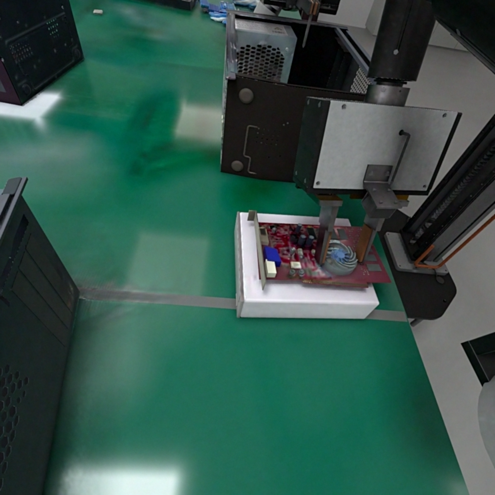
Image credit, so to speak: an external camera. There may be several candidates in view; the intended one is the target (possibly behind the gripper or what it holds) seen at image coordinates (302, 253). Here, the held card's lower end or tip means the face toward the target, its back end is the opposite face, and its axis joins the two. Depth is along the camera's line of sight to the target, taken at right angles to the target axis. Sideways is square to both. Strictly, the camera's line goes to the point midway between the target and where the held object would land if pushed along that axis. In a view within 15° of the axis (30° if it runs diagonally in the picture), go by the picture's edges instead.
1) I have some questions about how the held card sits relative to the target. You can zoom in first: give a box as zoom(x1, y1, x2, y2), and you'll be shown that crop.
zoom(190, 130, 480, 420)
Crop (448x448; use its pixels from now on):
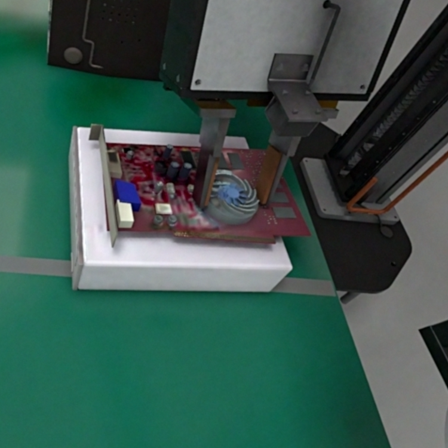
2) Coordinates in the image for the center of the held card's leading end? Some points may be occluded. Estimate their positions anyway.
(196, 190)
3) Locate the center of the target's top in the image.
(173, 190)
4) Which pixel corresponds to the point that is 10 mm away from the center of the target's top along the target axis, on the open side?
(177, 183)
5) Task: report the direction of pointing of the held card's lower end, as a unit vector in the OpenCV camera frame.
[-0.14, 0.66, 0.74]
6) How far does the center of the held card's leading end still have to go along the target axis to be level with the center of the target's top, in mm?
14 mm
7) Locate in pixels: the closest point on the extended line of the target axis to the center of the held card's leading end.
(178, 180)
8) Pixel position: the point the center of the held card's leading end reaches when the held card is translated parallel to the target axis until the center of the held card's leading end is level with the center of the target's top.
(191, 199)
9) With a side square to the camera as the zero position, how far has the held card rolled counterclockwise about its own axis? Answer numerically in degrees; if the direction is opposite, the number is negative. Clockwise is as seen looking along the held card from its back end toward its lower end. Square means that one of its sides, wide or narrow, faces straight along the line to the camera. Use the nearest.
34
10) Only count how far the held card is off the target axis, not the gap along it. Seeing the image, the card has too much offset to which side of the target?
The right
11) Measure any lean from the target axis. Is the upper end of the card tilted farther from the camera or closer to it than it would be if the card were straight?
farther
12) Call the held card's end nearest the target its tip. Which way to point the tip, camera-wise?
Away from the camera.
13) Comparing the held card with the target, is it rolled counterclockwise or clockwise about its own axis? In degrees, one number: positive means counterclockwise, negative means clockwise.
3
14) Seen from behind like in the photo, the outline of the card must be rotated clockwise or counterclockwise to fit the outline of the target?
clockwise
